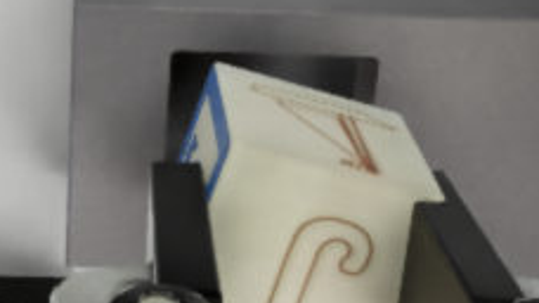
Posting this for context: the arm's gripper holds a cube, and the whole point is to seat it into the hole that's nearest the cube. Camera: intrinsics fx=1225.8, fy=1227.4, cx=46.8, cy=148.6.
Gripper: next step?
Roll the cube 14.6° counterclockwise, as seen from its rear end. Then guide it straight in.
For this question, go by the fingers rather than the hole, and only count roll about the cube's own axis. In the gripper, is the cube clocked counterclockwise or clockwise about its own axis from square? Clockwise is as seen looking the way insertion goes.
clockwise
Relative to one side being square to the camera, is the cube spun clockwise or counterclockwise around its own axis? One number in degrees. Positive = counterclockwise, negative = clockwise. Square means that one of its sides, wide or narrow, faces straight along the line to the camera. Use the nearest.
-33.6
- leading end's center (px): x=274, y=170
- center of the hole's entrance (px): x=266, y=148
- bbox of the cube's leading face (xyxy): [152, 59, 401, 274]
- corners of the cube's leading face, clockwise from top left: x=213, y=59, x=401, y=112, x=330, y=274, x=152, y=226
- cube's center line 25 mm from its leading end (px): x=295, y=250
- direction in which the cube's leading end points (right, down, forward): [0.05, -0.42, 0.91]
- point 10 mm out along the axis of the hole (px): x=274, y=174
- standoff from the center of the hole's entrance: 8.2 mm
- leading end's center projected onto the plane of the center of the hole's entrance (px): x=267, y=149
